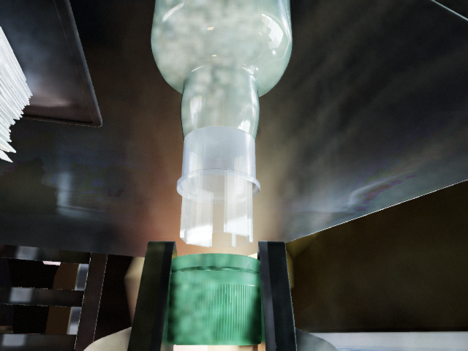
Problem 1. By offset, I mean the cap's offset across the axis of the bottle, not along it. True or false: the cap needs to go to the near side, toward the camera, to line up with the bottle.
True
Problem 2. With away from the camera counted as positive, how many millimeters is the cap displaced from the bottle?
3 mm
